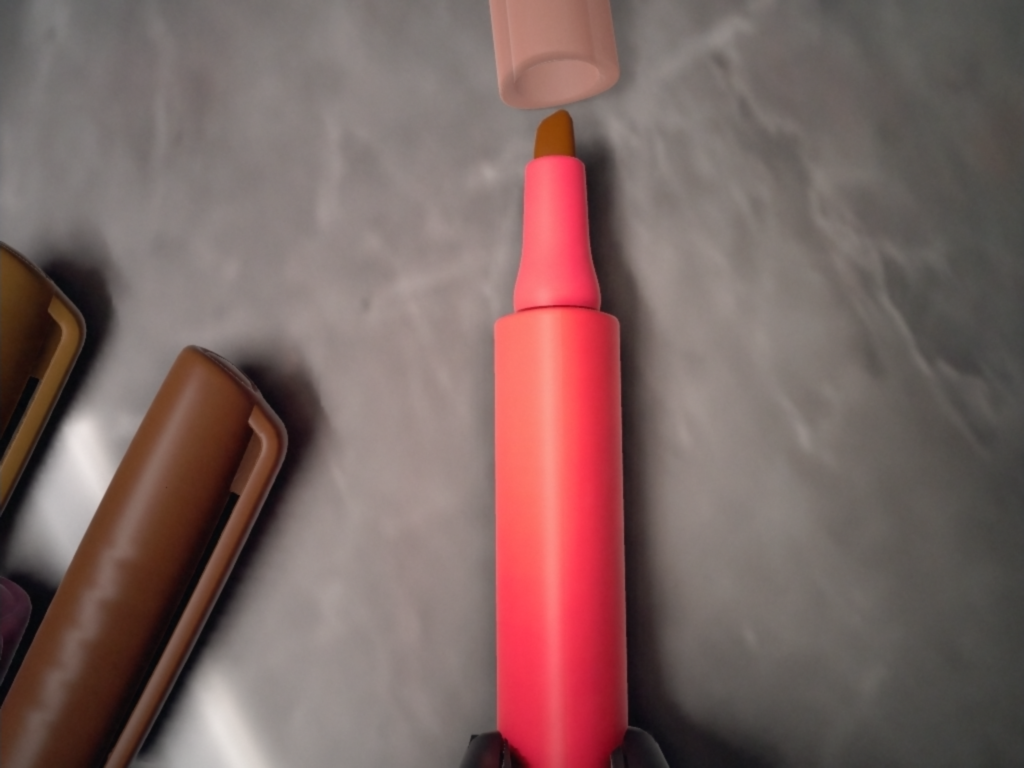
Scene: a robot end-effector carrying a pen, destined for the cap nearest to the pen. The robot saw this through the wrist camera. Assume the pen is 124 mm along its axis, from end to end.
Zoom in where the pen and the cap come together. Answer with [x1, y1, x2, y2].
[400, 30, 770, 400]
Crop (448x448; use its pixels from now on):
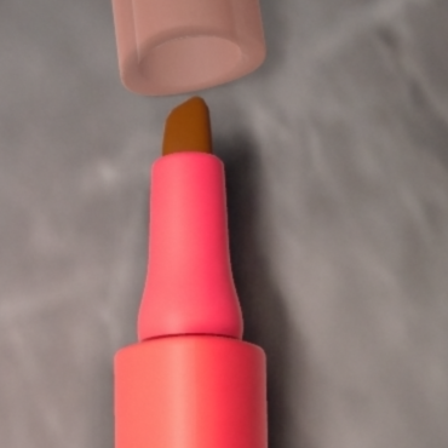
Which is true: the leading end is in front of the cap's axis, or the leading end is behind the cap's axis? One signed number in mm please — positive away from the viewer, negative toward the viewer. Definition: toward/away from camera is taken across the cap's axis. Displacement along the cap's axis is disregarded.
-2
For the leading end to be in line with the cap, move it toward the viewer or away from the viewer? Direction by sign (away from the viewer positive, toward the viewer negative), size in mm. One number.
+2
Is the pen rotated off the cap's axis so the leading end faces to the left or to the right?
right
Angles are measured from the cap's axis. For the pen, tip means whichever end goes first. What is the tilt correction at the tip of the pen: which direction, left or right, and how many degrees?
Left, 6°
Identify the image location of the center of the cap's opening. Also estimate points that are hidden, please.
(189, 63)
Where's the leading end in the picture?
(191, 95)
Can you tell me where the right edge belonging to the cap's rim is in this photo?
(240, 55)
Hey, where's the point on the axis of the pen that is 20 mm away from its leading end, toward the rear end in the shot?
(193, 287)
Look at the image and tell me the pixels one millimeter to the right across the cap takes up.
9.6
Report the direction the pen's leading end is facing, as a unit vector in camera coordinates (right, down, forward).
[-0.01, -1.00, 0.09]
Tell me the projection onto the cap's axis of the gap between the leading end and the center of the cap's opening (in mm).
4
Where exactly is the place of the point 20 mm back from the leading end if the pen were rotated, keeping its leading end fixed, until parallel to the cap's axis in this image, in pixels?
(215, 285)
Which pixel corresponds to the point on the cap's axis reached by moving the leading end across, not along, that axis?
(194, 102)
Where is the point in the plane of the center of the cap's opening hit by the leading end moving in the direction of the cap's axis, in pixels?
(185, 55)
